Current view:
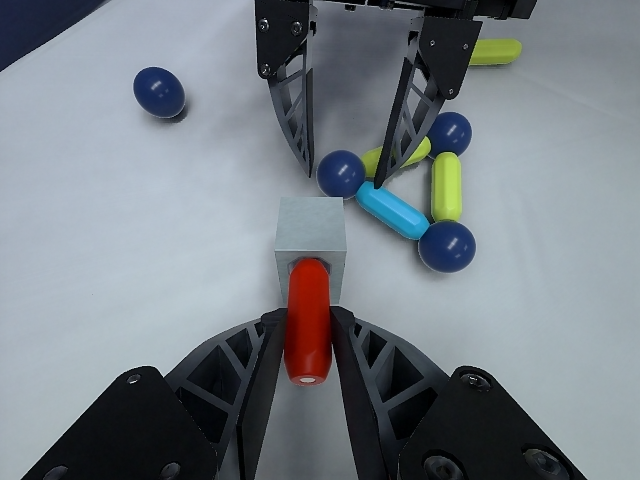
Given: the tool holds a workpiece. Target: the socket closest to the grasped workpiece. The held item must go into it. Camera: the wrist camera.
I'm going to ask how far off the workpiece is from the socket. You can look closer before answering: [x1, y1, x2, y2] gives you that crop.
[220, 160, 470, 410]
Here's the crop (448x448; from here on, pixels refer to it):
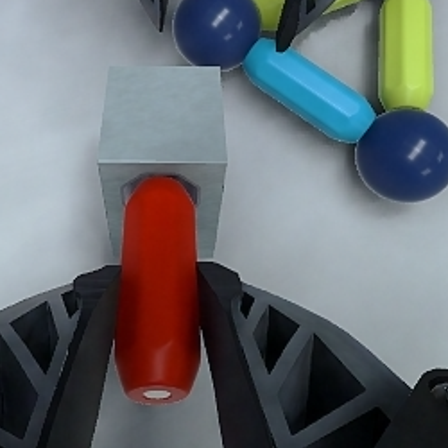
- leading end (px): [160, 190]
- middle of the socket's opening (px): [160, 196]
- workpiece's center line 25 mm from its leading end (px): [159, 274]
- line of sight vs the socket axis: 56°
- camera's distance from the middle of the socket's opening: 14.6 cm
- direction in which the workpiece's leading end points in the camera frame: [-0.01, -0.73, 0.68]
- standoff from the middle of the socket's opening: 2 mm
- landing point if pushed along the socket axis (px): [160, 185]

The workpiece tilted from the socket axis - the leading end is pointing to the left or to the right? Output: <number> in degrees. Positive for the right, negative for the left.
0

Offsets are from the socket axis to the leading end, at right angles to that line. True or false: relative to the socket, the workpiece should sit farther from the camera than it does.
True

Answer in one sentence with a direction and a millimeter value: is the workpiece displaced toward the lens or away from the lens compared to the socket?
It is displaced 6 mm toward the lens.

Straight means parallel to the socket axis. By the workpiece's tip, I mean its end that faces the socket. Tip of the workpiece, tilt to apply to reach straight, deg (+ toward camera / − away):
3°

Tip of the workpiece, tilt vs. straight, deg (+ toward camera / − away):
-3°
